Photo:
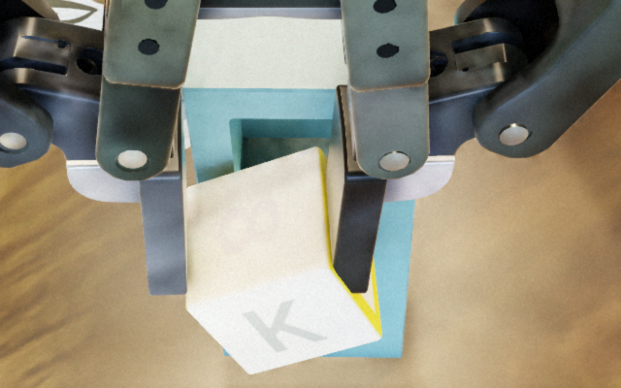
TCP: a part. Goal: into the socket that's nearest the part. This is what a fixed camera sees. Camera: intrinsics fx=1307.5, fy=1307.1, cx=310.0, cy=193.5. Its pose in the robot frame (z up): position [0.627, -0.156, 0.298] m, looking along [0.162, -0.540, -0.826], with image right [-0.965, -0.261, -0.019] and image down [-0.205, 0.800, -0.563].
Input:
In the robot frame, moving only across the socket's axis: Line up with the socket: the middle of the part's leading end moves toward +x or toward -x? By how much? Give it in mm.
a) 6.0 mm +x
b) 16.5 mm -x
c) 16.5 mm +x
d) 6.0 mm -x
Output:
d
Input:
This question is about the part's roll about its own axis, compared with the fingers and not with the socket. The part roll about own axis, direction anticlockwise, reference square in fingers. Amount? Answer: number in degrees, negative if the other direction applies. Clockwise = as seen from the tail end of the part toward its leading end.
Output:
+26
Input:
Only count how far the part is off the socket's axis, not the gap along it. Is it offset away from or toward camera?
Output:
Away
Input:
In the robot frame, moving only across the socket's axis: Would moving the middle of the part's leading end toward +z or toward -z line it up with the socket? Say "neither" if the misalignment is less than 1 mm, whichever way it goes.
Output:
+z
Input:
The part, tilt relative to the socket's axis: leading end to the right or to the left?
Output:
left
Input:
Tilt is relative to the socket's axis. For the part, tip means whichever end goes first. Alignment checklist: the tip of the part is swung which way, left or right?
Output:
left
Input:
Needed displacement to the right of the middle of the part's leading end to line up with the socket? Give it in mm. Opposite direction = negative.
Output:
+5.7
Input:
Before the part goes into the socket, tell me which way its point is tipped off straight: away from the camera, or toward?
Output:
Away
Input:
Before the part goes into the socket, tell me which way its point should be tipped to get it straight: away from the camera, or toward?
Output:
Toward
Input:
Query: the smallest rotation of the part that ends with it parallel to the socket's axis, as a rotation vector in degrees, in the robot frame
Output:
[-3, -1, -5]
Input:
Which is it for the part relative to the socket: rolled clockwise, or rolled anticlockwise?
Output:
anticlockwise
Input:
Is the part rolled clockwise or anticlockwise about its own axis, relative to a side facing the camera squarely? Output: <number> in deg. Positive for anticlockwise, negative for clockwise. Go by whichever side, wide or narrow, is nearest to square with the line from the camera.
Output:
+22
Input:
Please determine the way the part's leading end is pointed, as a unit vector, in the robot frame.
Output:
[0.32, -0.95, -0.05]
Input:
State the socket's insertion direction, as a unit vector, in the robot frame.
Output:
[0.24, -0.97, 0.00]
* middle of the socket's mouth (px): (309, 164)
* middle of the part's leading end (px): (279, 203)
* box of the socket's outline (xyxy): [228, 118, 387, 205]
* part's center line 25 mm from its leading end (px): (285, 307)
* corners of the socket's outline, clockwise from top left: (228, 118), (387, 119), (382, 205), (238, 204)
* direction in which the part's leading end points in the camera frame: [-0.06, -0.79, 0.61]
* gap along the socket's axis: 3.9 mm
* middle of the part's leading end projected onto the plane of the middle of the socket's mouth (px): (280, 188)
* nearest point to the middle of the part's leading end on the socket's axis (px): (308, 180)
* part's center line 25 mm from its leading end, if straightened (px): (274, 310)
